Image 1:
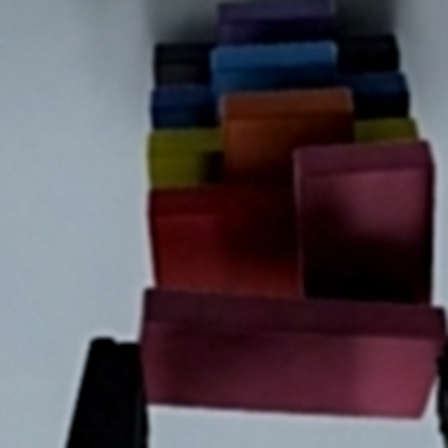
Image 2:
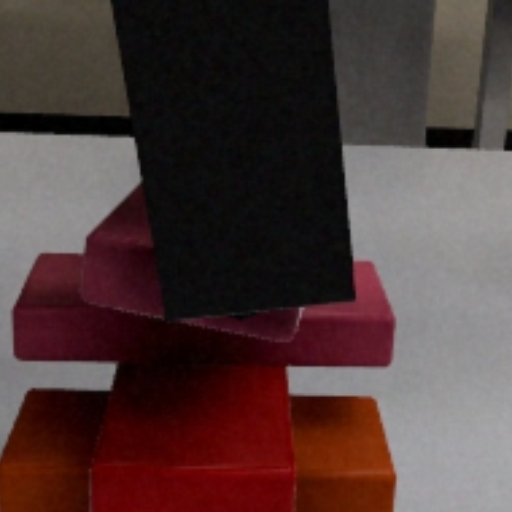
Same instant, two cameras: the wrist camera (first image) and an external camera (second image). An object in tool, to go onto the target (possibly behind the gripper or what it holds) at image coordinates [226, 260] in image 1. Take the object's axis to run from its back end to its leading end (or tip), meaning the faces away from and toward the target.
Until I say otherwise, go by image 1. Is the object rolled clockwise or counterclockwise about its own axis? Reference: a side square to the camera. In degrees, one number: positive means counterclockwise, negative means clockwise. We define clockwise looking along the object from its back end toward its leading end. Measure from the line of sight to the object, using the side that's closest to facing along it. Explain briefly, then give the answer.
Across its leading end, its midline runs from (138, 328) to (432, 346)
Square to the camera, that would run from (138, 345) to (435, 329)
So it's rolled about 11° clockwise
Final answer: -11
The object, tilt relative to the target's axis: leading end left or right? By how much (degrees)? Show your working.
Leading end at (287, 338)
10 mm back along its center line: (290, 393)
If it were straight, that would be at (291, 388)
The difference has a component of 1.3 px left
At about 7.18 px/mm, that's 1.3 / 7.18 = 0.2 mm
Its back end leans asin(0.2 / 10) = 1° that way, so its leading end points right
Final answer: right, 1°
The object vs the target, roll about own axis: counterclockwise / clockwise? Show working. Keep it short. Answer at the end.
Across its leading end, its midline runs from (138, 328) to (432, 346)
Matched to the target, that would run from (138, 343) to (435, 331)
So it's rolled about 9° clockwise
Final answer: clockwise
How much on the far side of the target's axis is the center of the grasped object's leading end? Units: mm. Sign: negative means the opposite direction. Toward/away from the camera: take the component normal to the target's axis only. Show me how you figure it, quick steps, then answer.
Image 1: leading end at (287, 338), target at (226, 260)
Image 2: leading end at (227, 250), target at (197, 413)
Let g be the gap along the axis, d the offset away from image 1's camera, and s the offset to the right in image 1
s ≈ 8.3 mm
In image 1 it looks 11.7 mm out along the axis: 0.66 g + 0.75 d - 0.02 s = 11.7
In image 2 it looks 17.2 mm out along the axis: 0.89 g - 0.01 d + 0.45 s = 17.2
Solving: g = 15.2 mm, d = 2.5 mm
Final answer: 2.5
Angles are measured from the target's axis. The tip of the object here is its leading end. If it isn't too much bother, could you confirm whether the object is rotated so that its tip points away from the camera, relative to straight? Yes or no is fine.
No
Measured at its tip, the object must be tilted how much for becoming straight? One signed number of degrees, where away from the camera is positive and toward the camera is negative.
+6°
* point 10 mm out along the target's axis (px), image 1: (227, 305)
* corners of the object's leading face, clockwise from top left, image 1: (143, 283), (446, 303), (418, 386), (133, 370)
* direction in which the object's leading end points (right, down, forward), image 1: [-0.09, -0.60, 0.79]
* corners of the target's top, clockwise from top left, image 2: (113, 364), (289, 369), (298, 472), (85, 467)
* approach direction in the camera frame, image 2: [-0.04, 0.94, 0.33]
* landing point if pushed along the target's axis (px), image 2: (223, 380)
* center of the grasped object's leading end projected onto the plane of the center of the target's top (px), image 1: (281, 269)
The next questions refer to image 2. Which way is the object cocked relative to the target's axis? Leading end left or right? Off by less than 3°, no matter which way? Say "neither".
left
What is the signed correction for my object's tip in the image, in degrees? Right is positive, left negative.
6°
